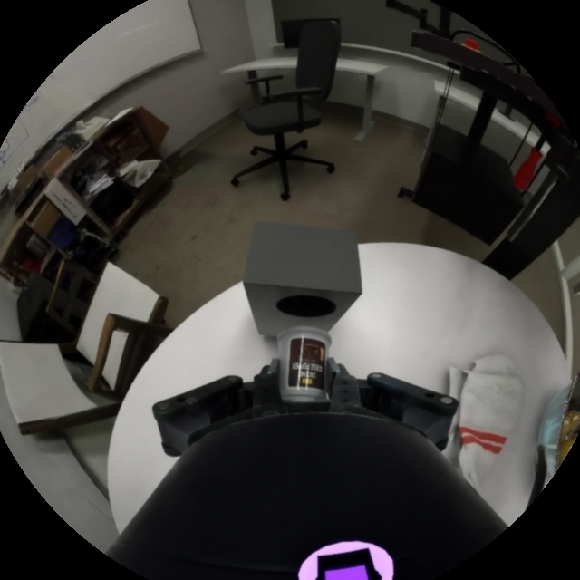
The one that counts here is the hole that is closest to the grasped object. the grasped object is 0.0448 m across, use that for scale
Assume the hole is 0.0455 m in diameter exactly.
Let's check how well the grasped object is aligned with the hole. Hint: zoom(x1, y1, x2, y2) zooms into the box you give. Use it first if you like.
zoom(230, 270, 380, 420)
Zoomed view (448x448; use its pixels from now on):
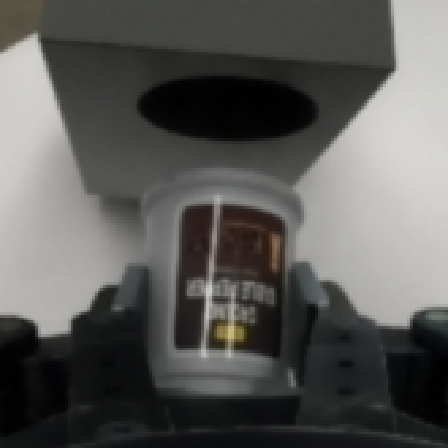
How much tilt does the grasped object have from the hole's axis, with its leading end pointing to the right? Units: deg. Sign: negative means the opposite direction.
0
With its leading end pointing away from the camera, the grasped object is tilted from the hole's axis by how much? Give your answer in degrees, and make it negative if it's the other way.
15
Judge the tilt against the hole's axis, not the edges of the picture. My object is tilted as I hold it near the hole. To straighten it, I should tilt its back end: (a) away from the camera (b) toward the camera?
a
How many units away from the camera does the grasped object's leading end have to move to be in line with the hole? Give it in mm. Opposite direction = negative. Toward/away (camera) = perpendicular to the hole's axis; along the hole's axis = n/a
-24.6
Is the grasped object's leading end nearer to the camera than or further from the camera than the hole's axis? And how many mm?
further, 24.6 mm
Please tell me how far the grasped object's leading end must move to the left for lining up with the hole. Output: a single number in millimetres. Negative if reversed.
0.0
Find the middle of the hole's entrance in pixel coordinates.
[227, 112]
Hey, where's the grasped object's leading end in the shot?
[223, 208]
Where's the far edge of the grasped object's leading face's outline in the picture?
[221, 242]
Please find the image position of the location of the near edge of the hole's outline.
[229, 75]
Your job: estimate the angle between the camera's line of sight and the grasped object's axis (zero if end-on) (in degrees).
62°
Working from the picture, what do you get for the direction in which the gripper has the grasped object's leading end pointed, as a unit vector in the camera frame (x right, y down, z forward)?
[0.08, -0.76, 0.64]
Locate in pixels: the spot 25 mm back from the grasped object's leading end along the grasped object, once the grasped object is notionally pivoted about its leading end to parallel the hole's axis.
[218, 298]
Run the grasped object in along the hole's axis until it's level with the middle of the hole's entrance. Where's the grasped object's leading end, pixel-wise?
[226, 143]
